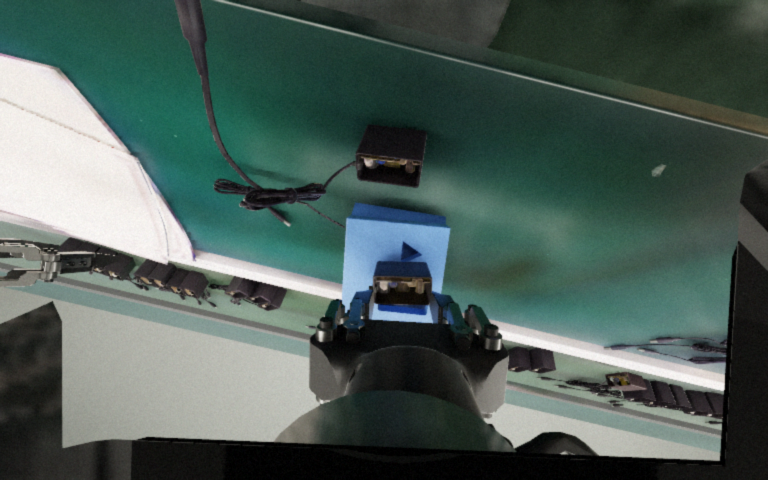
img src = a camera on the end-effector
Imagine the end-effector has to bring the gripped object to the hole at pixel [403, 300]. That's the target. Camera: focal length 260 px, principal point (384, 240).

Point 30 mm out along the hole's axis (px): (404, 314)
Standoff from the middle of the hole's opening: 4.1 mm

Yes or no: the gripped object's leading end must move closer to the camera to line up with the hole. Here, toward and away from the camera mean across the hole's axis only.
No

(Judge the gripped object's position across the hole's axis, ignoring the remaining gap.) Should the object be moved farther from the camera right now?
Yes
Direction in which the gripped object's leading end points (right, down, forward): [0.05, -0.23, 0.97]
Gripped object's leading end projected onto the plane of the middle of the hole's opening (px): (401, 272)
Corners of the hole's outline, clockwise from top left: (379, 285), (430, 290), (426, 315), (377, 310)
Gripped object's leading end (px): (401, 273)

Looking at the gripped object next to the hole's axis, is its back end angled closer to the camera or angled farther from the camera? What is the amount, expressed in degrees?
Farther, 2 deg

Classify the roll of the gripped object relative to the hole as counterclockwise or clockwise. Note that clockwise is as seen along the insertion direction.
Counterclockwise

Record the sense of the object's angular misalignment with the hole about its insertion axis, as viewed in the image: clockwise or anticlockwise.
anticlockwise
